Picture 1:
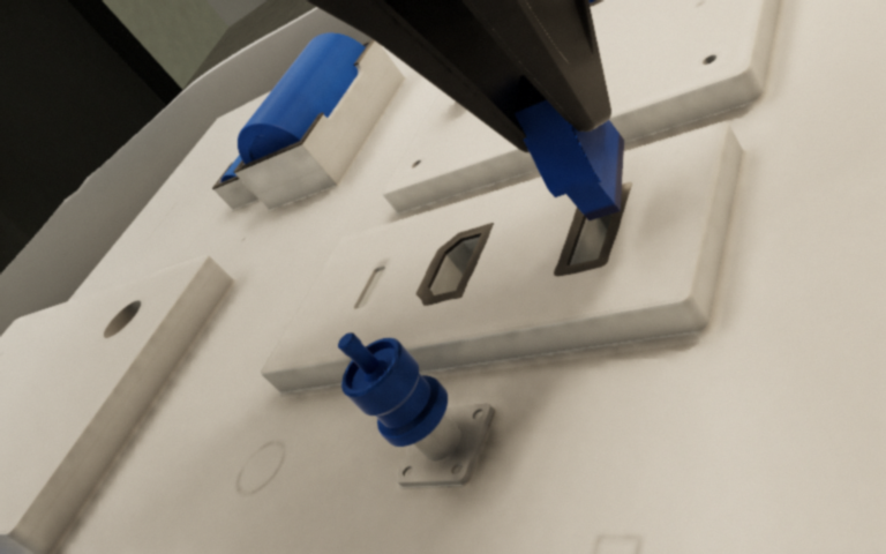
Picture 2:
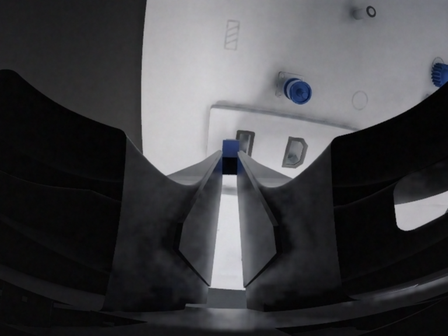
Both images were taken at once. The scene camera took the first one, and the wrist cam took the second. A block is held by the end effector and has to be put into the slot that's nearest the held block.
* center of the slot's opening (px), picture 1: [593, 228]
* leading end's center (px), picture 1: [607, 179]
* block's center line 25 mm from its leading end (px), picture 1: [538, 91]
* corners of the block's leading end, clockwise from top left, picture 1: [594, 150], [624, 139], [620, 211], [588, 221]
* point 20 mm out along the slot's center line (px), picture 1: [543, 155]
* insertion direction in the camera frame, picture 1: [0.56, 0.67, 0.48]
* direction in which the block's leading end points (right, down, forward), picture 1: [0.59, 0.55, 0.59]
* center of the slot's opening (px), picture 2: [243, 147]
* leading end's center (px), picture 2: [230, 153]
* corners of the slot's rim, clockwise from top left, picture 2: [240, 133], [251, 135], [246, 160], [236, 159]
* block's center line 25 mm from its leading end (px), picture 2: [230, 165]
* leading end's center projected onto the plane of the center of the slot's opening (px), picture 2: [230, 146]
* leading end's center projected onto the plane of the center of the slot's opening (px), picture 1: [631, 217]

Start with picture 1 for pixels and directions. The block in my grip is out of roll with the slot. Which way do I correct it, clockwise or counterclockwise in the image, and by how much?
Clockwise, by 5.7°.

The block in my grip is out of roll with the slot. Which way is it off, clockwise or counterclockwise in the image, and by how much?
Counterclockwise, by 5.7°.

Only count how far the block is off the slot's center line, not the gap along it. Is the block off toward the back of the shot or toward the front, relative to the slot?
Toward the front

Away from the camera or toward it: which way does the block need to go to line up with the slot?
away

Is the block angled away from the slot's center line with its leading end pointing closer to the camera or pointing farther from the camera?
farther

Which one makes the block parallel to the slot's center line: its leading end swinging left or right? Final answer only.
left

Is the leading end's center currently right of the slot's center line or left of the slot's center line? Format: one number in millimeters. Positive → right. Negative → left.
+7.4

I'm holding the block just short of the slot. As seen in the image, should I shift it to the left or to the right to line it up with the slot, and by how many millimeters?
To the left, 7.4 mm

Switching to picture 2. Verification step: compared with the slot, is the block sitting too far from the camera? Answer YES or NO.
NO

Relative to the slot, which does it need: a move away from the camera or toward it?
away
